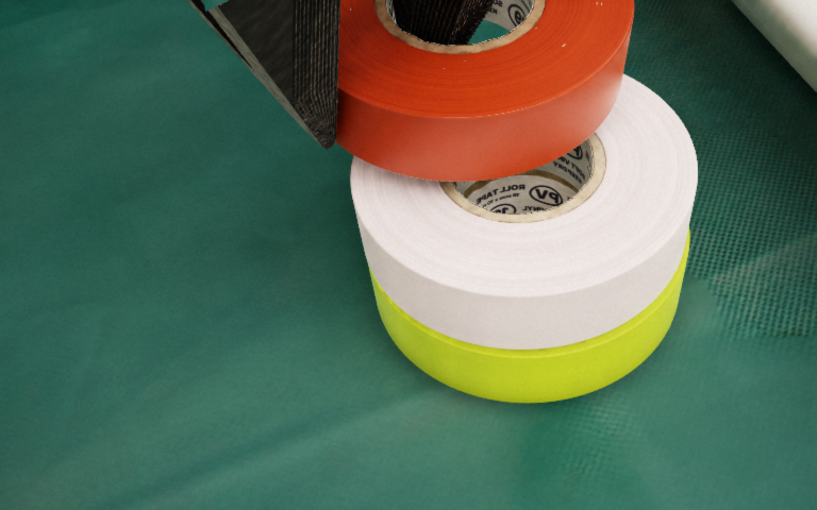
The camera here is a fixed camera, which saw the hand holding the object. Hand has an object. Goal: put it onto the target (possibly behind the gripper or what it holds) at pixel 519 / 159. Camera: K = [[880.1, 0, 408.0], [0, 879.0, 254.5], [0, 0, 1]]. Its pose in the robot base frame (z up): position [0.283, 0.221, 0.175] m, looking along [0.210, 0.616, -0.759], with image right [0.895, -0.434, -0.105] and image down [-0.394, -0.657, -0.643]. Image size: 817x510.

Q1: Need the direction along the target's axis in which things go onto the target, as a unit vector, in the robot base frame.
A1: [0.00, 0.00, -1.00]
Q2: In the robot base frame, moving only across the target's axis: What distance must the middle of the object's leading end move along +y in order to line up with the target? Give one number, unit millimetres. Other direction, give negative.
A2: -29.3
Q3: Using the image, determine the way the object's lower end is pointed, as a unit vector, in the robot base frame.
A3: [-0.02, 0.08, -1.00]
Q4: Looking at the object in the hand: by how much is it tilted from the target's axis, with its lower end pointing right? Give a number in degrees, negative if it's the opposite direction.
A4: -2.9
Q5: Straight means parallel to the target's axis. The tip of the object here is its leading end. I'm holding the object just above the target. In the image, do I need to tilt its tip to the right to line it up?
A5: Yes
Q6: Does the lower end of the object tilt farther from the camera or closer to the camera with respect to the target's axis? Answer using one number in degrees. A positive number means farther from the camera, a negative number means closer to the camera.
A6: 3.5
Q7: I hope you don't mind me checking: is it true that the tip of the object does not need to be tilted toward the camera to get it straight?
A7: No
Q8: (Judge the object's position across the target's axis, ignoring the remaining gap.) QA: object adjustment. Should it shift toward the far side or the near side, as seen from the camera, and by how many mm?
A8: Near side, 26.5 mm
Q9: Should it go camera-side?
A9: Yes.
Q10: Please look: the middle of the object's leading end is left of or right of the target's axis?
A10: left
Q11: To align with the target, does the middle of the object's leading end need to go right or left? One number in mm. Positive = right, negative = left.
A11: 12.4
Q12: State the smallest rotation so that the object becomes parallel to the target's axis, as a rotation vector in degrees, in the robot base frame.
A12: [-4, -1, 0]
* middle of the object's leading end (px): (460, 63)
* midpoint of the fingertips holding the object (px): (375, 99)
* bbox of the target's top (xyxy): [349, 52, 698, 295]
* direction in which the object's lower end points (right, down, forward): [0.06, 0.60, 0.80]
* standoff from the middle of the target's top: 6.9 mm
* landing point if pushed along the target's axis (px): (462, 86)
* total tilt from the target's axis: 4.6°
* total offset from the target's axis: 29.3 mm
